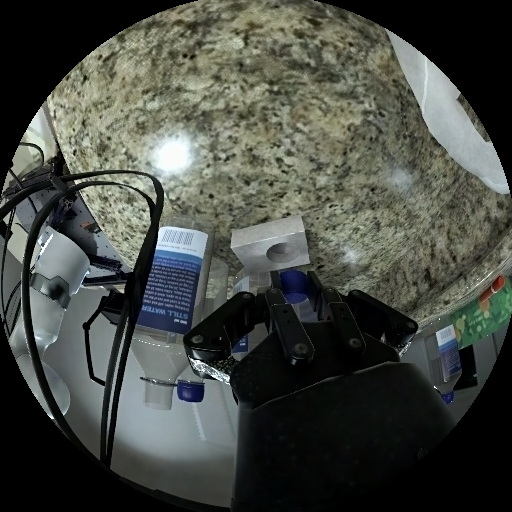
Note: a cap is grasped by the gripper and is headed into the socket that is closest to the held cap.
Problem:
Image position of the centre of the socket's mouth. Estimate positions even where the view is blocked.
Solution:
(283, 253)
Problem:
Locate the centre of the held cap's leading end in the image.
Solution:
(291, 277)
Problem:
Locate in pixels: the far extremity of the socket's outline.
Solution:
(284, 263)
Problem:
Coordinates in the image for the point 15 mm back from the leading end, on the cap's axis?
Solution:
(292, 292)
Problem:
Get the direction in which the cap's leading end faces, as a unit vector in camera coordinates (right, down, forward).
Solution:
[0.03, -0.80, 0.61]
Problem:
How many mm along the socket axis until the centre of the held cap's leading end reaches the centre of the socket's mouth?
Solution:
32.8 mm
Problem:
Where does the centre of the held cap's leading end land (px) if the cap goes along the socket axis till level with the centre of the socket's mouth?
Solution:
(287, 250)
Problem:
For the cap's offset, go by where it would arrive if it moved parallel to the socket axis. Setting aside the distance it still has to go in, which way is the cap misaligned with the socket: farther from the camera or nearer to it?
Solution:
Nearer
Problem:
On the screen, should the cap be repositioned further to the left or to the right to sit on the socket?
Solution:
It should be repositioned further to the left.
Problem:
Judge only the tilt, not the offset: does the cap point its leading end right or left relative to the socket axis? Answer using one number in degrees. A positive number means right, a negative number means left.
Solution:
1
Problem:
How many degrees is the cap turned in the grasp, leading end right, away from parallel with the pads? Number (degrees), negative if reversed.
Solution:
1
